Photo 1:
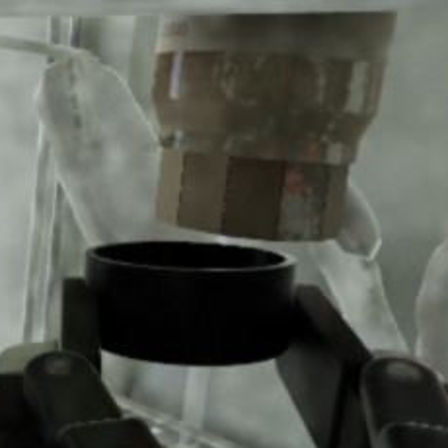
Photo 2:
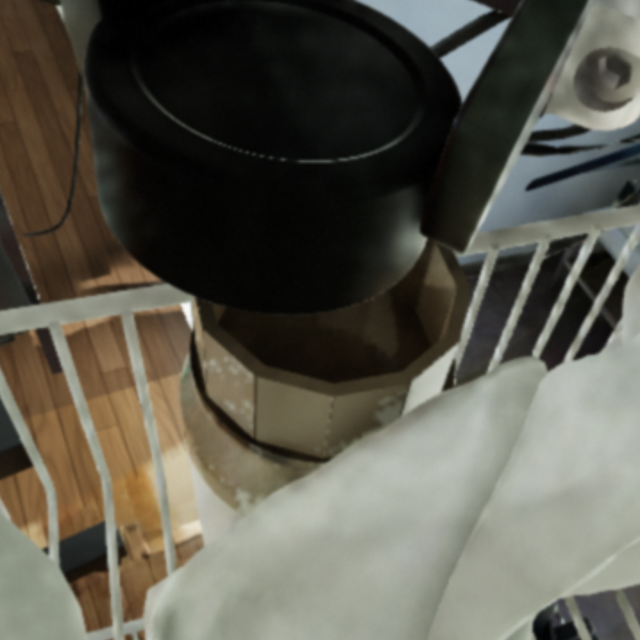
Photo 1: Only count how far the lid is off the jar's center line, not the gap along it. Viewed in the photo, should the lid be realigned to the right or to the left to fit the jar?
Right
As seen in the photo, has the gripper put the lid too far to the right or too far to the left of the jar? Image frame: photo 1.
It has put it too far to the left.
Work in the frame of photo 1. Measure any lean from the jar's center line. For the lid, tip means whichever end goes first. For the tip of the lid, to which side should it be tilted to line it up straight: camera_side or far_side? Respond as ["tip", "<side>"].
["tip", "camera_side"]
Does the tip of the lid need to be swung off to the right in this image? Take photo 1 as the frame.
Yes.
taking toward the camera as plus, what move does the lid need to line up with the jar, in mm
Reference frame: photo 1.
-6 mm
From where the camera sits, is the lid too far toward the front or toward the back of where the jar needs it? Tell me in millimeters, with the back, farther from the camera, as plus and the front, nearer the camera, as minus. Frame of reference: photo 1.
-6 mm
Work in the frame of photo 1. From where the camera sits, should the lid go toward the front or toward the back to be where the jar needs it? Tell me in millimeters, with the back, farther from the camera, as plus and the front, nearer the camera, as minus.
+6 mm
